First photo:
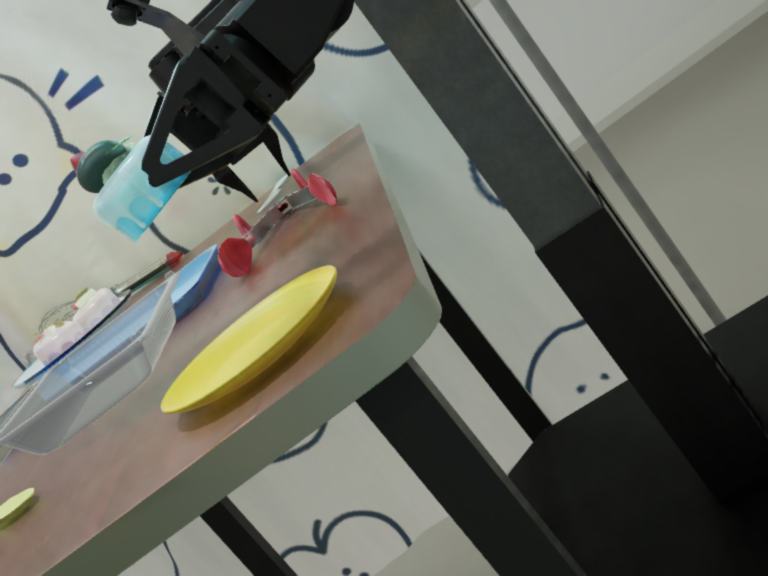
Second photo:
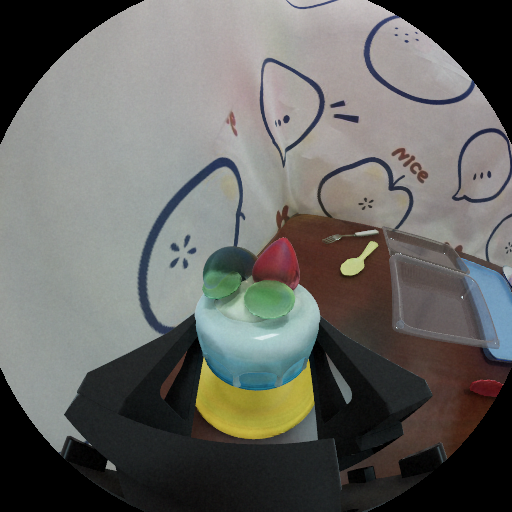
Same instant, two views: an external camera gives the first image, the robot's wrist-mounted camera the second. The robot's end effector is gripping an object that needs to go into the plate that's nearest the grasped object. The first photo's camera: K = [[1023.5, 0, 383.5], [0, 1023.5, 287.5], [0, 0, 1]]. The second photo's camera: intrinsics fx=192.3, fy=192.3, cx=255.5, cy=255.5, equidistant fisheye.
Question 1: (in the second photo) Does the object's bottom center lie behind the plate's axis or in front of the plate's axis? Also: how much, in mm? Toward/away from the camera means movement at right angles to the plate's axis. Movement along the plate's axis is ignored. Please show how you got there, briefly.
The second photo: bottom at (256, 344), plate at (253, 374)
The first photo: bottom at (164, 203), plate at (248, 335)
Let g be the gap along the axis, d the offset away from the second photo's camera, and s the offset to the right in the second photo
s ≈ 6.8 mm
In the second photo it looks 17.9 mm out along the axis: 0.35 g + 0.94 d - 0.04 s = 17.9
In the first photo it looks 103.2 mm out along the axis: 0.98 g - 0.08 d + 0.17 s = 103.2
Solving: g = 102.6 mm, d = -18.9 mm
Answer: in front, 18.9 mm
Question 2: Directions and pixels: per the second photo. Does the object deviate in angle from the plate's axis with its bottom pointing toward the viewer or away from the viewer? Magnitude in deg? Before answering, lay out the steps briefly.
If it were straight, the object would be seen about 29° from end-on
It's seen about 41° from end-on
Its back end leans 41 - 29 = 12° away from the viewer, so its bottom points toward the viewer
Answer: toward, 12°
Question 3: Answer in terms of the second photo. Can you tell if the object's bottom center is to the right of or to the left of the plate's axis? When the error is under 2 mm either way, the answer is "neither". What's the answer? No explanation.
right
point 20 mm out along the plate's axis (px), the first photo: (229, 313)
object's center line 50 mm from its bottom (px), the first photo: (102, 156)
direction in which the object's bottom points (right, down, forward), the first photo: [0.77, 0.60, 0.24]
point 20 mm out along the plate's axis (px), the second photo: (252, 367)
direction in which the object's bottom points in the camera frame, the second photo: [-0.01, 0.92, 0.38]
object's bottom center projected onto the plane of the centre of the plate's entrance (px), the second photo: (263, 388)
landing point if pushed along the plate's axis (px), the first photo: (261, 319)
